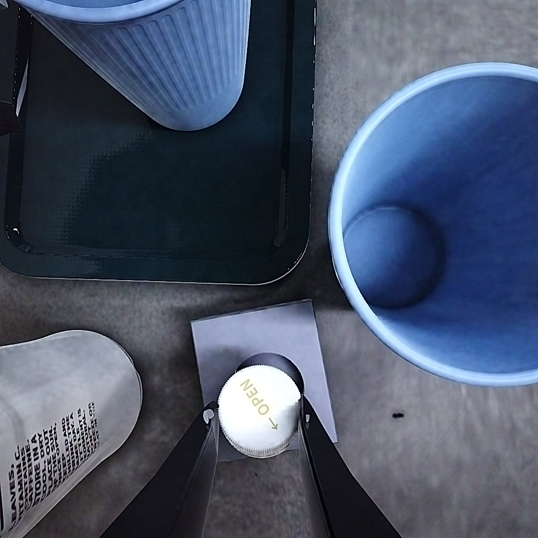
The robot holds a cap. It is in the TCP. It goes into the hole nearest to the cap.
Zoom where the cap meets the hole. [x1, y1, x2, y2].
[190, 330, 340, 480]
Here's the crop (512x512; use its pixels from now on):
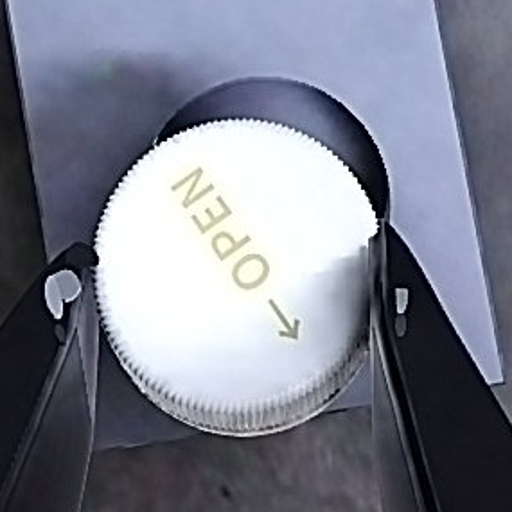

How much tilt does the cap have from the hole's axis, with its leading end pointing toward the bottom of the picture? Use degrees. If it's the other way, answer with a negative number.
28

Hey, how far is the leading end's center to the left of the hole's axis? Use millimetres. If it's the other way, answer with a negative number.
1.3

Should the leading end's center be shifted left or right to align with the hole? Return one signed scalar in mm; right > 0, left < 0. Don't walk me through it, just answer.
1.3

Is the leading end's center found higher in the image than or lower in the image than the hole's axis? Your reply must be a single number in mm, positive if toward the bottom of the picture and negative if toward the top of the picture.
4.7

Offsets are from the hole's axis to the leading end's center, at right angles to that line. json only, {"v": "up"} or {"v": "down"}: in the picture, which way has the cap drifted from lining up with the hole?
{"v": "down"}

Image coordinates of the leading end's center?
(245, 290)

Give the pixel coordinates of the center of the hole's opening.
(264, 203)

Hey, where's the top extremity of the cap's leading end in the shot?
(250, 157)

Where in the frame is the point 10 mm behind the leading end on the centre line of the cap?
(239, 269)

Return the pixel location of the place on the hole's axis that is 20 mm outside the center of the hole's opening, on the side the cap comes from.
(257, 243)

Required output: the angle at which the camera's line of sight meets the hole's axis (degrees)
13

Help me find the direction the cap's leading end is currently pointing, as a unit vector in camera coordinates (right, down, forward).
[0.05, 0.51, 0.86]

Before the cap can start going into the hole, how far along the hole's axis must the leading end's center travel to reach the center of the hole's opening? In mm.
Unclear from nearly end-on: about 5 to 25 mm. A look from the side would settle it.

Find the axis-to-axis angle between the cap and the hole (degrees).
28
